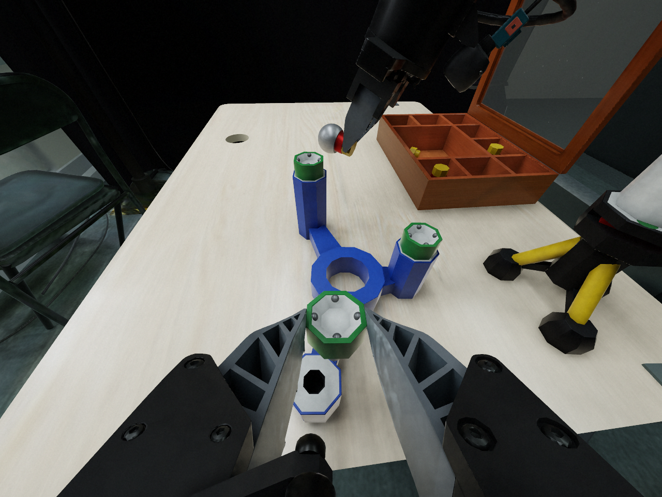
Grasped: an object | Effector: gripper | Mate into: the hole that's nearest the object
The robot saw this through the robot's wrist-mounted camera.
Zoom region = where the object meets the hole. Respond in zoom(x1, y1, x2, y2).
zoom(250, 310, 360, 420)
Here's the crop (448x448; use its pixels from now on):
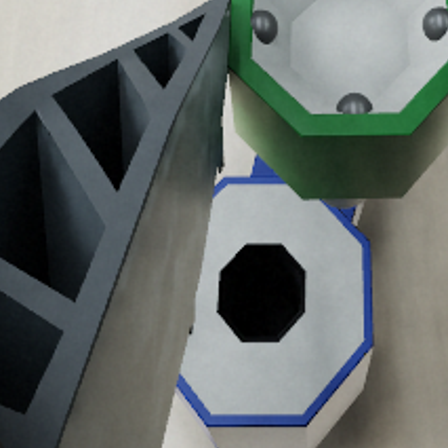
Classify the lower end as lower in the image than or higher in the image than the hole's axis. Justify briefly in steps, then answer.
Lower end at (342, 177), hole at (261, 291)
Gap along the axis ≈ 19.5 mm
Pushed straight in, it lands at (339, 216)
Its miss has a component of 75.7 px toward the top of the picture
Scale that way ≈ 6.6 px/mm
Offset = 75.7 / 6.6 = 11.5 mm
Answer: higher
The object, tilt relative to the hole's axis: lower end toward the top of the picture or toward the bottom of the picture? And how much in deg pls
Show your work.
Lower end at (342, 177)
30 mm back along its center line: (347, 79)
If it were straight, that would be at (348, 99)
The difference has a component of 20.9 px toward the top of the picture
At about 7.36 px/mm, that's 20.9 / 7.36 = 2.8 mm
Its top leans asin(2.8 / 30) = 5° that way, so its lower end points toward the bottom of the picture
Answer: down, 5°
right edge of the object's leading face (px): (376, 177)
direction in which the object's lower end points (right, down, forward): [-0.01, 0.74, 0.67]
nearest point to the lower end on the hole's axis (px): (256, 258)
